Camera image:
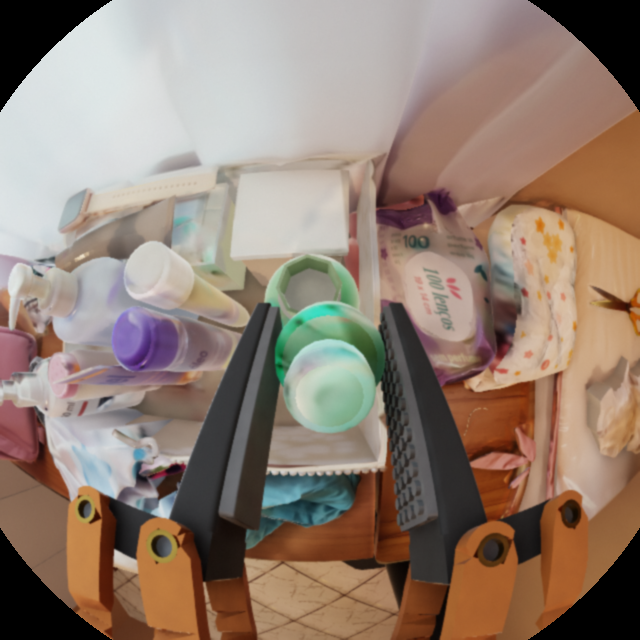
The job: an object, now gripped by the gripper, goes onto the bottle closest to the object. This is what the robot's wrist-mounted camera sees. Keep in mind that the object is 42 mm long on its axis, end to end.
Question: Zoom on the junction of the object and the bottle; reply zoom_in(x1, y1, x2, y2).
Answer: zoom_in(170, 190, 480, 500)
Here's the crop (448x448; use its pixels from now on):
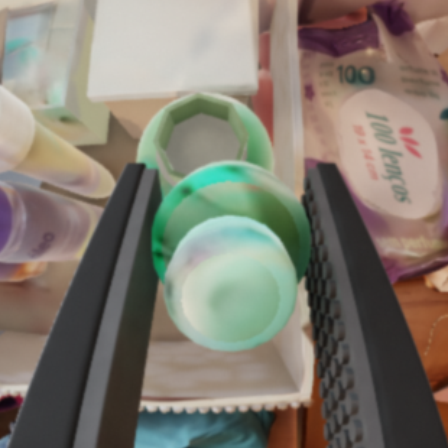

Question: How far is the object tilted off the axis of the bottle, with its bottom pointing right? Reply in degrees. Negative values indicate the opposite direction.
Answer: +1.5

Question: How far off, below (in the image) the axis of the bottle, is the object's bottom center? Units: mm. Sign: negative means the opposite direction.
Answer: +27.0

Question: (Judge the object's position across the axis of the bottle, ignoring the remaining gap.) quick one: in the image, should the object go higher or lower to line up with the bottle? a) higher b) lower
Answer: a

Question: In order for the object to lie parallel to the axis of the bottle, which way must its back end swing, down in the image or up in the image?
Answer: Up

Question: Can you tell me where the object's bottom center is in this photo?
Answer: [231, 228]

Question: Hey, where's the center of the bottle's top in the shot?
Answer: [201, 137]

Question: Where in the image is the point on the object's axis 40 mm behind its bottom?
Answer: [230, 294]

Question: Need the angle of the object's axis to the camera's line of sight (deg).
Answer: 13.6°

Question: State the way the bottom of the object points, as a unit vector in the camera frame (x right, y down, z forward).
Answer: [0.04, -0.13, 0.99]

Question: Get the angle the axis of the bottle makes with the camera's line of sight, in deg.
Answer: 15.9°

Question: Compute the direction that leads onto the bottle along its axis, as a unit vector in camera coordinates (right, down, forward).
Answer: [0.01, 0.14, 0.99]

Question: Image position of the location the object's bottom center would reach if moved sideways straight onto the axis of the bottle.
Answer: [198, 122]

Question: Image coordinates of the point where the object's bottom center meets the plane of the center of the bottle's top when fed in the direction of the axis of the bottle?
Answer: [229, 230]
